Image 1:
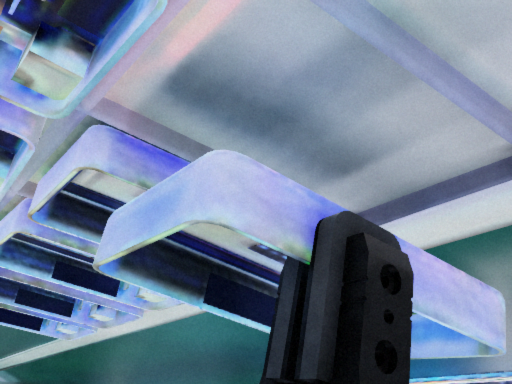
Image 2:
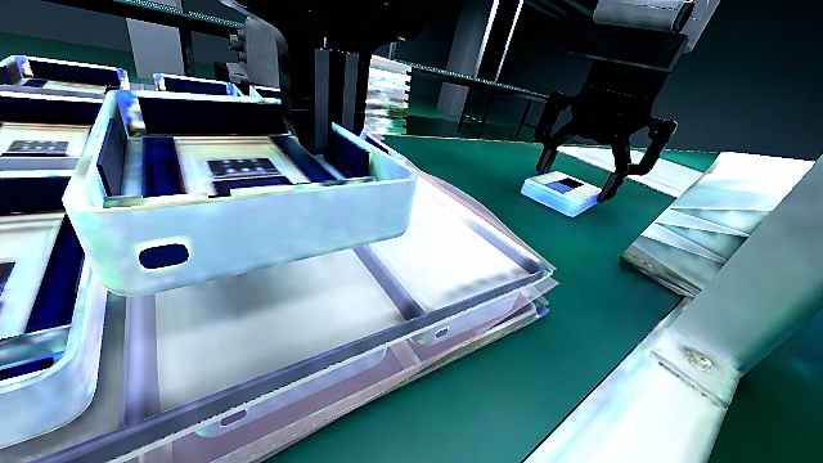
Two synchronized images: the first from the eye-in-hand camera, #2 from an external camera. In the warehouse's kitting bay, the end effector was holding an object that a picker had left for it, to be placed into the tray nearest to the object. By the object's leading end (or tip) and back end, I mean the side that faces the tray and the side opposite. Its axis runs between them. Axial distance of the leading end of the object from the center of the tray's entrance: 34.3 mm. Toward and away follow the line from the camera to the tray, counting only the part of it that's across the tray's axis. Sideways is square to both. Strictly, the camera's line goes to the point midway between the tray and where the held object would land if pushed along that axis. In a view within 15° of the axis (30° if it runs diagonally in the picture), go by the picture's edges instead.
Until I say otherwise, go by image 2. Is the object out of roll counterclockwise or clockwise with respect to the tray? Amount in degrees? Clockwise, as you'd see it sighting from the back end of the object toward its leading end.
Counterclockwise, 1 deg
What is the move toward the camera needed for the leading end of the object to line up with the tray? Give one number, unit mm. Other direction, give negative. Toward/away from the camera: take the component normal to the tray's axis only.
-8.7
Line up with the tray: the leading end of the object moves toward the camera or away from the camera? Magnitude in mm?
Away, 8.7 mm
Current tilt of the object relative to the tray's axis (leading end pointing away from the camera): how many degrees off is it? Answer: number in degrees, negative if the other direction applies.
-2
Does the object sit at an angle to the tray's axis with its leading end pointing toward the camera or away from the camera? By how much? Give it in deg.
Toward, 2 deg
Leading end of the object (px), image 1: [308, 252]
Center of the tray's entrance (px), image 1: [314, 138]
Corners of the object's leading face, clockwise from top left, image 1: [108, 211], [224, 137], [511, 293], [353, 313]
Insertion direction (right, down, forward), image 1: [0.12, -0.88, 0.46]
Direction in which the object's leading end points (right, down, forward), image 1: [0.18, -0.88, 0.44]
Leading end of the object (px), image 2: [248, 181]
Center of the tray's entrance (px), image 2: [266, 247]
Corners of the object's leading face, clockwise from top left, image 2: [126, 139], [295, 137], [413, 237], [105, 311]
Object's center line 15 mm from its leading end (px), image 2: [243, 137]
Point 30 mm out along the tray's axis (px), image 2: [265, 182]
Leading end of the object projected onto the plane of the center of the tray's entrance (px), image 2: [251, 260]
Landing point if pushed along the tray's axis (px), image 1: [315, 156]
